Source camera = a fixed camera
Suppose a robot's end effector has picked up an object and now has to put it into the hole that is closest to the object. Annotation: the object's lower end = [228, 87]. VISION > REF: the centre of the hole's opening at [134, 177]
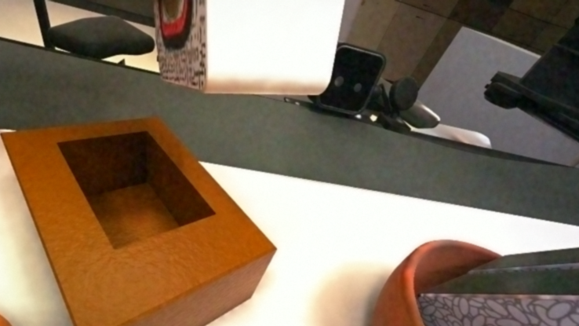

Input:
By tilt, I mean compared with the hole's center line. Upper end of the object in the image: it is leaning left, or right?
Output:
left
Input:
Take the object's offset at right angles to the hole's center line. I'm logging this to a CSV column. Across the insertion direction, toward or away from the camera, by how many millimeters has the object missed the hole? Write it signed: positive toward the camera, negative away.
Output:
5.5
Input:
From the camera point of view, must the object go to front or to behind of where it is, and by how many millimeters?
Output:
To behind, 5.5 mm
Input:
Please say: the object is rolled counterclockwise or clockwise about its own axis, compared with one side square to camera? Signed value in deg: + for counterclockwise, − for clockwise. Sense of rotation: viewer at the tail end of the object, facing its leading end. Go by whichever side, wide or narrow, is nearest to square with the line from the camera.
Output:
22
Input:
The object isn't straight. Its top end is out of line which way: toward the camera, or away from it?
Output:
away
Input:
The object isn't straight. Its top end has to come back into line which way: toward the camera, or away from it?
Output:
toward
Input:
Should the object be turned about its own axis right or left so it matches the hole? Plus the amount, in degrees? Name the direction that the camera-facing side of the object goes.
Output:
16° right
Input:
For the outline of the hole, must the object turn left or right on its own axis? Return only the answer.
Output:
right
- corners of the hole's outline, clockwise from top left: [55, 142], [147, 130], [216, 214], [113, 250]
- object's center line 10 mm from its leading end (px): [229, 27]
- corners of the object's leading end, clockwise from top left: [160, 81], [240, 84], [327, 96], [206, 94]
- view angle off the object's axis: 87°
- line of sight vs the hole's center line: 51°
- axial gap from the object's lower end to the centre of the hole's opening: 0.0304 m
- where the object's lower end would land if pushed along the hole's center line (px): [207, 197]
